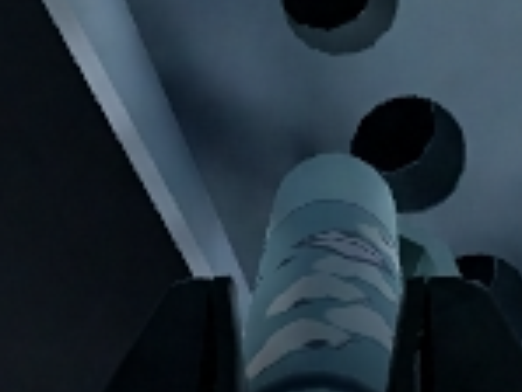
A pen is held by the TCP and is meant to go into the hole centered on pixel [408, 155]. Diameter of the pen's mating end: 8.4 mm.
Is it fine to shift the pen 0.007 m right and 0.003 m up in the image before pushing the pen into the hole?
No. Tilt the pen's rear end 5 degrees right, pivoting on its leading end. Then make that move, and push it straight in.
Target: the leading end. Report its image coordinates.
(335, 191)
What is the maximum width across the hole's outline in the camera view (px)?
119 px
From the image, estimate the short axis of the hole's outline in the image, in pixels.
116 px
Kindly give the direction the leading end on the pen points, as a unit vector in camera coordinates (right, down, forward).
[0.00, 0.07, 1.00]
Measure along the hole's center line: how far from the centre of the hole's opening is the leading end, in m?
Can't tell exactly when looking along the axis: roughly 0.000 to 0.008 m. A side view would settle it.
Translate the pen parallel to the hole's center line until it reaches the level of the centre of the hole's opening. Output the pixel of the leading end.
(334, 189)
